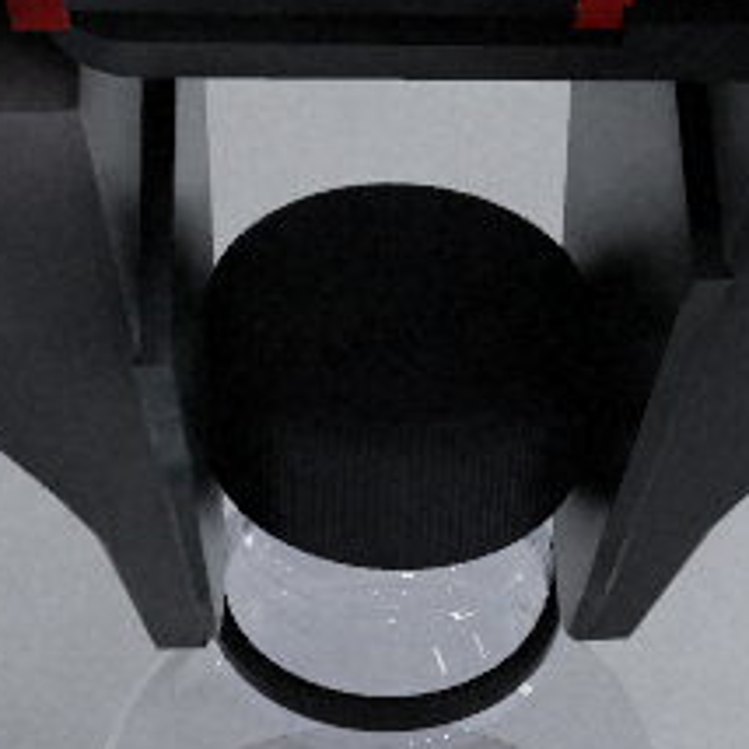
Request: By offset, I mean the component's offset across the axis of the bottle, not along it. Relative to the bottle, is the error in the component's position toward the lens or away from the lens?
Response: Toward the lens

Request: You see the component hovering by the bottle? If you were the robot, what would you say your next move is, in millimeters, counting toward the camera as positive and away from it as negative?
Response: -1.8 mm

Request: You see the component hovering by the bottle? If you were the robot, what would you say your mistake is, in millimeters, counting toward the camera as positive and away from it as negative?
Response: +1.8 mm
